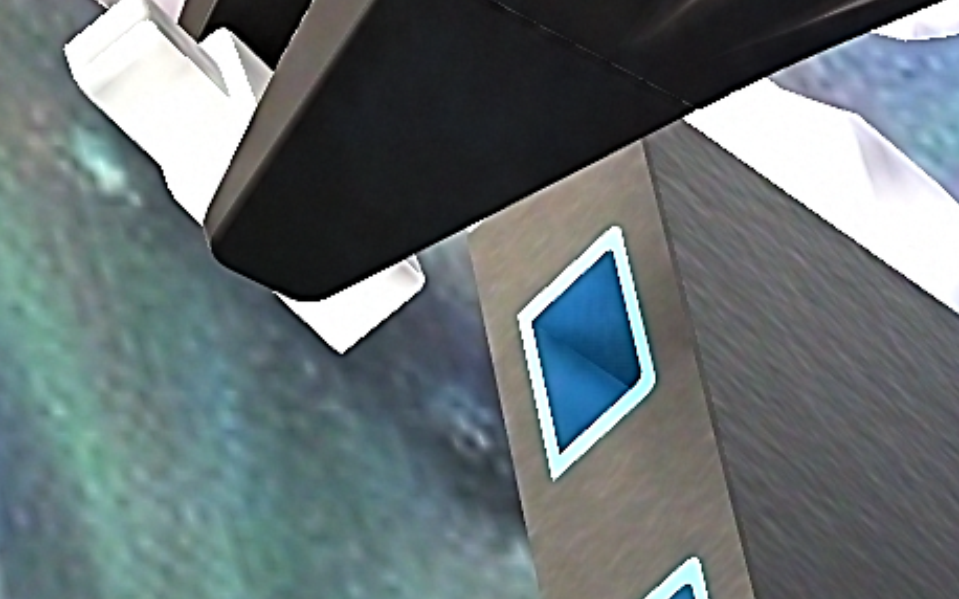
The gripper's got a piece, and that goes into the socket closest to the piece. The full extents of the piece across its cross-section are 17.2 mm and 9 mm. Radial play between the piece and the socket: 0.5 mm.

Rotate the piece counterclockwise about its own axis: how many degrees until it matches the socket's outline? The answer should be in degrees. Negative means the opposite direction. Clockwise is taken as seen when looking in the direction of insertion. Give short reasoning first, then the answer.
Across its leading end, its midline runs from [325, 303] to [410, 234]
Matched to the socket, that would run from [324, 299] to [411, 237]
So it's rolled about 7° counterclockwise
Final answer: -7

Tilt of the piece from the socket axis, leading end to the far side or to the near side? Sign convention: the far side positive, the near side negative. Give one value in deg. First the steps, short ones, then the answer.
If it were straight, the piece would be seen about 62° from end-on
It's seen about 59° from end-on
Its rear end leans 62 - 59 = 3° to the near side, so its leading end points to the far side
Final answer: +3

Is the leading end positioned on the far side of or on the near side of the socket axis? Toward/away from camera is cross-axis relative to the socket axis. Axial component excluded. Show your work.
Leading end at [367, 268], socket at [586, 349]
Gap along the axis ≈ 22.2 mm
Pushed straight in, it lands at [566, 400]
Its miss has a component of 12.5 px to the near side
Scale that way ≈ 6.06 px/mm
Offset = 12.5 / 6.06 = 2.1 mm
Final answer: Near side

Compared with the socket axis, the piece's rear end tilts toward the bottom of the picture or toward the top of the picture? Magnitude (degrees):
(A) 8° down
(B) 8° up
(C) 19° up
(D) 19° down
B

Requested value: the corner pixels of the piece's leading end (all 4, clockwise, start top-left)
[304, 248], [388, 180], [432, 289], [346, 359]

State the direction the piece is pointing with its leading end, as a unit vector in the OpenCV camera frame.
[0.56, 0.60, 0.57]
